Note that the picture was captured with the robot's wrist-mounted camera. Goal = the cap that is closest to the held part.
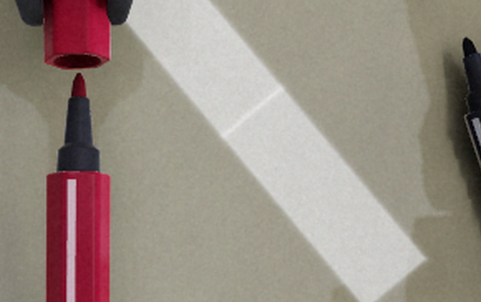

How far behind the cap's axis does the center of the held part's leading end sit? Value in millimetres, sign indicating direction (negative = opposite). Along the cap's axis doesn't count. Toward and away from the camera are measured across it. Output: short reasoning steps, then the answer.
Leading end at (79, 72), cap at (77, 61)
Gap along the axis ≈ 2.0 mm
Pushed straight in, it lands at (78, 61)
Its miss has a component of 0.6 px toward the viewer
Scale that way ≈ 1.63 px/mm
Offset = 0.6 / 1.63 = 0.4 mm
So: -0.4
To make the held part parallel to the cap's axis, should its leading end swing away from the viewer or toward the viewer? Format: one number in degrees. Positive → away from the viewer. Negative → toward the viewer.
-1
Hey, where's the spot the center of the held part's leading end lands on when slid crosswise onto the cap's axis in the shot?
(77, 73)
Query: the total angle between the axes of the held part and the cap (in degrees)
1
